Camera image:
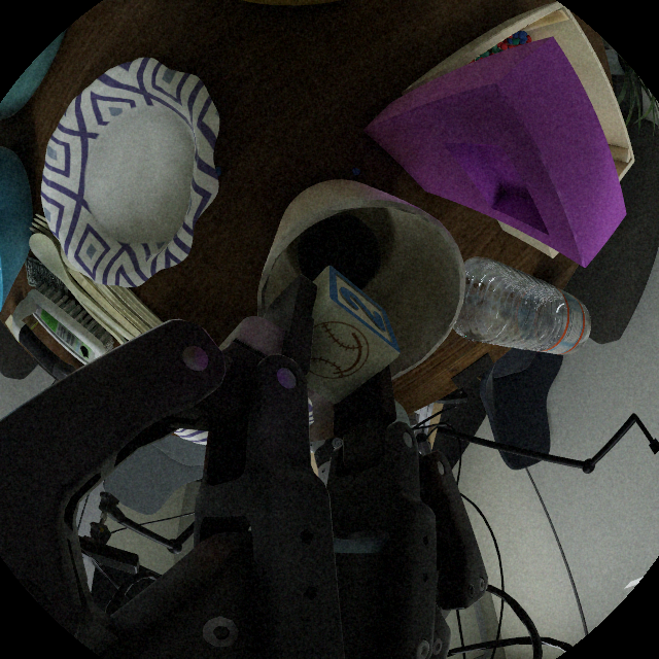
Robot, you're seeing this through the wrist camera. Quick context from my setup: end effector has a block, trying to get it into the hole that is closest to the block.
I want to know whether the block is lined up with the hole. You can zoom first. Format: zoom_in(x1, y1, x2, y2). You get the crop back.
zoom_in(270, 40, 640, 410)
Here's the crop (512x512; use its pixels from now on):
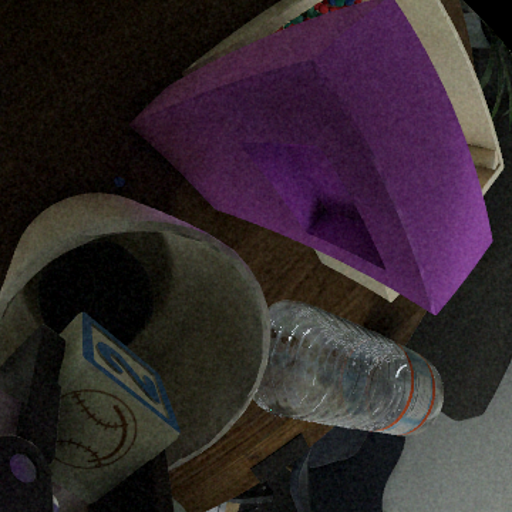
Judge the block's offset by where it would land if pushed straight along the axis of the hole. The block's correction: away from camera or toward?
Away from the camera.
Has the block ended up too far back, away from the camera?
No
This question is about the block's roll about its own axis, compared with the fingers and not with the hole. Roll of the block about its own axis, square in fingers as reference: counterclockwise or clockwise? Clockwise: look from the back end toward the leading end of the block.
counterclockwise
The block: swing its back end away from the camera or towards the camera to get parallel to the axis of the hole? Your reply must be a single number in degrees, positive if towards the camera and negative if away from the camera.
+1
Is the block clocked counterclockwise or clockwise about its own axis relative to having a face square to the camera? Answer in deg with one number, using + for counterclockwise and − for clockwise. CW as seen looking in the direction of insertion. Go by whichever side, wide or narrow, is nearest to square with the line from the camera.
-22
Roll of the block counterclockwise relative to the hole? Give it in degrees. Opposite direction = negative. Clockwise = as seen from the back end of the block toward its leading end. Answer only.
+7
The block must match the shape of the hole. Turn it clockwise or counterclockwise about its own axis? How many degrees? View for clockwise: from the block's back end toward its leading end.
7° clockwise
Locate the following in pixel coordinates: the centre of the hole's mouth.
(311, 198)
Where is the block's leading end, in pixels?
(128, 367)
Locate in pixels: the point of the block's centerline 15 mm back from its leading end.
(87, 407)
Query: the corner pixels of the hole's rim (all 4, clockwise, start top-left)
(237, 142), (317, 143), (386, 270), (306, 234)
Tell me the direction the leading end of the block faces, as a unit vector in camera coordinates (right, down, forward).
[0.64, -0.65, -0.40]
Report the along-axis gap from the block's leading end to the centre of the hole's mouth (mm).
63
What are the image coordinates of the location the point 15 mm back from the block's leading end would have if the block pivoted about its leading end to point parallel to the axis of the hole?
(87, 407)
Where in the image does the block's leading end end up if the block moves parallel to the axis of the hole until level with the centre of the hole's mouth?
(310, 182)
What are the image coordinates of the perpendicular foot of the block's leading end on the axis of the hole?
(141, 370)
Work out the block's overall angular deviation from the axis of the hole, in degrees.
1
